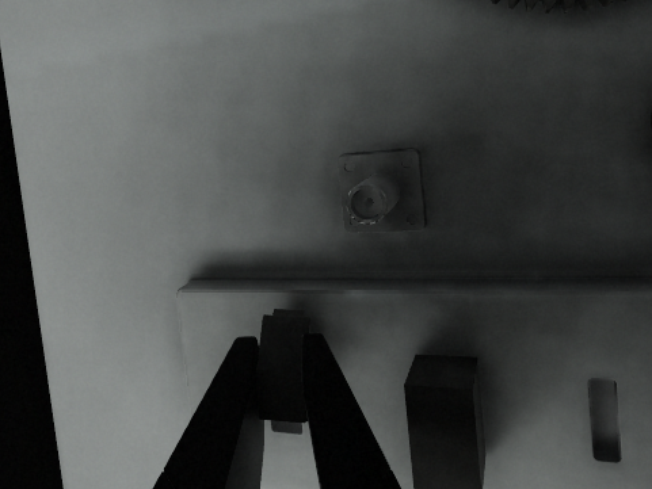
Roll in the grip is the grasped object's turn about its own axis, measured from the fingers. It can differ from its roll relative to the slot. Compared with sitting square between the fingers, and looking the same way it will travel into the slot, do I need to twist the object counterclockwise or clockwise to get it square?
counterclockwise
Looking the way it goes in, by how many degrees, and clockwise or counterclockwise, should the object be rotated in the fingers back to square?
It should be rotated 6° counterclockwise back to square.
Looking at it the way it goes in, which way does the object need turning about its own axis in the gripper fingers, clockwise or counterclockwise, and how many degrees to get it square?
6° counterclockwise
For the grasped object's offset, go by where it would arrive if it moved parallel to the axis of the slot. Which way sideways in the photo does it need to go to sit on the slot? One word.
left
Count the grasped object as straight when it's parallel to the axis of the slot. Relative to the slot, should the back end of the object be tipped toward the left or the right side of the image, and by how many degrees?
Toward the left side, 14 degrees
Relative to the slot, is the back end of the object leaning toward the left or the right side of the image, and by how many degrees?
Toward the right side, 14 degrees
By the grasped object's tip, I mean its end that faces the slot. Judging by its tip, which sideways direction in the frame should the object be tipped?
Right
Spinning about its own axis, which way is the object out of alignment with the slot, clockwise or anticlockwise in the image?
It's out clockwise.
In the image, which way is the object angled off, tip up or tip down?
Tip down
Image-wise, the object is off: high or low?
High
